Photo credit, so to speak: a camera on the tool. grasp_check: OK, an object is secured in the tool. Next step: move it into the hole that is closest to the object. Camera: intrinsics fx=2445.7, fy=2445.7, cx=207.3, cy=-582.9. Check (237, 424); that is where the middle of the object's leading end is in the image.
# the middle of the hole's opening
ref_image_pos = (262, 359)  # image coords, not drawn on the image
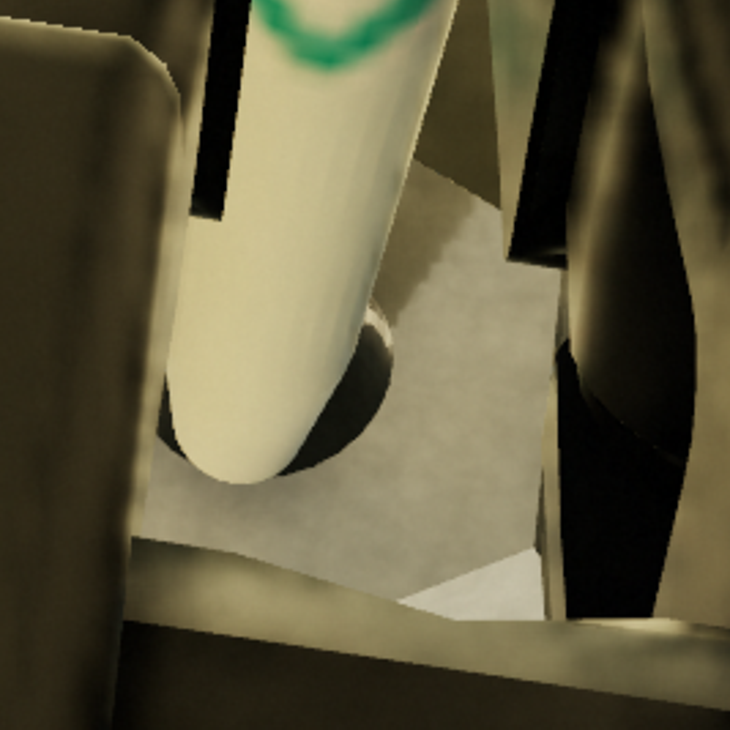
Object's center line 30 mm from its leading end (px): (295, 136)
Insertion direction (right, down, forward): [0.12, 0.83, 0.55]
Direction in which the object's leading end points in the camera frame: [-0.10, 0.80, 0.59]
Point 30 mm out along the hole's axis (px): (211, 54)
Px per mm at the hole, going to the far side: 12.8
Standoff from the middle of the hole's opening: 2.3 mm
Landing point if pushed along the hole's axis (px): (241, 446)
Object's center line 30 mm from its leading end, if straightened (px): (181, 113)
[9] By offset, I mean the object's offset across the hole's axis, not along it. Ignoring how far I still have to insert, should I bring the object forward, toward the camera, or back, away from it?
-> I should bring it back.
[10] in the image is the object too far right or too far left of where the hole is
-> too far left
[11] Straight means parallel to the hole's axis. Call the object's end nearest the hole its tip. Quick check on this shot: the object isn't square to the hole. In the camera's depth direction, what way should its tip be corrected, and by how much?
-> Toward the camera, 5°
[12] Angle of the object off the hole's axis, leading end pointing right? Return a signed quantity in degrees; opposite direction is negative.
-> -12
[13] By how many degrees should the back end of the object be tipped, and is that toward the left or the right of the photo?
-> 12°, toward the left.
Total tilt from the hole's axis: 13 degrees
